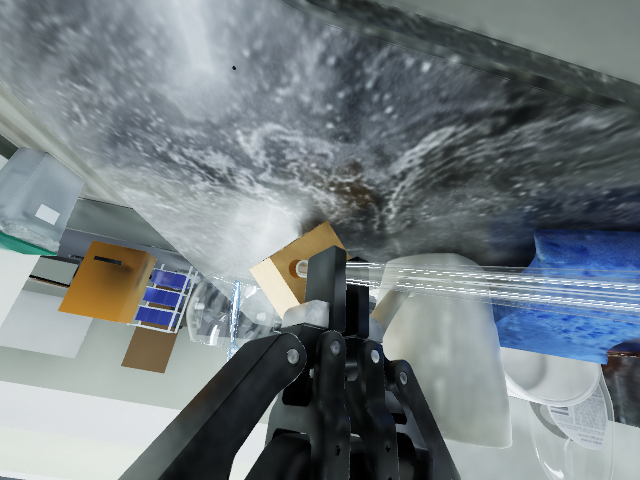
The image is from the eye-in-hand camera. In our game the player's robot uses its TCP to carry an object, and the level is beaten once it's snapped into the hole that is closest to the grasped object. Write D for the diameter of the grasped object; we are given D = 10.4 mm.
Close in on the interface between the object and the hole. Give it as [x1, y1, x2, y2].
[230, 230, 330, 330]
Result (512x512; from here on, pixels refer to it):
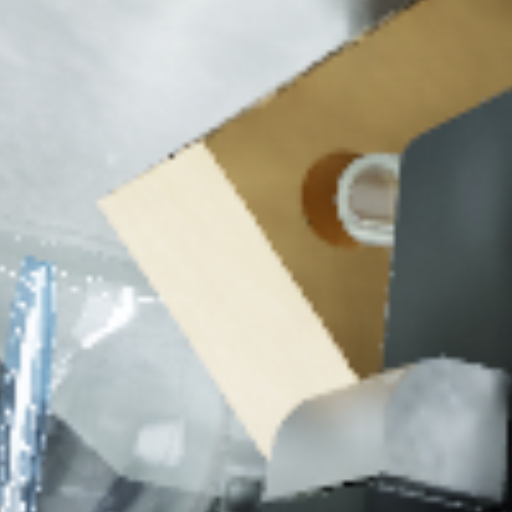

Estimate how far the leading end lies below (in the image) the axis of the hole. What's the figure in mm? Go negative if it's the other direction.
1.0

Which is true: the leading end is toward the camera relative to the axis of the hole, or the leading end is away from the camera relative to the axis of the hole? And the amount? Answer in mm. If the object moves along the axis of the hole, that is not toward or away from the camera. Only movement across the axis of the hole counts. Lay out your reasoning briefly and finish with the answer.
Leading end at [375, 198], hole at [346, 199]
Gap along the axis ≈ 2.0 mm
Pushed straight in, it lands at [367, 201]
Its miss has a component of 19.2 px away from the camera
Scale that way ≈ 7.92 px/mm
Offset = 19.2 / 7.92 = 2.4 mm
So: away, 2.4 mm

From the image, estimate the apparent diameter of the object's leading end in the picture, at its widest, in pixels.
92 px

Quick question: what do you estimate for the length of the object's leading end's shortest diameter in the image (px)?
78 px

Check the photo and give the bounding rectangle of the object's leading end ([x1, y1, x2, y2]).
[335, 152, 413, 244]

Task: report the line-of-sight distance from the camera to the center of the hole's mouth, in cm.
16.6 cm

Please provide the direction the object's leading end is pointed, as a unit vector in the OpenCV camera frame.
[-0.56, 0.04, 0.82]

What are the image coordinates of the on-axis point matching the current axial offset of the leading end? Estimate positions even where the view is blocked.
[353, 196]
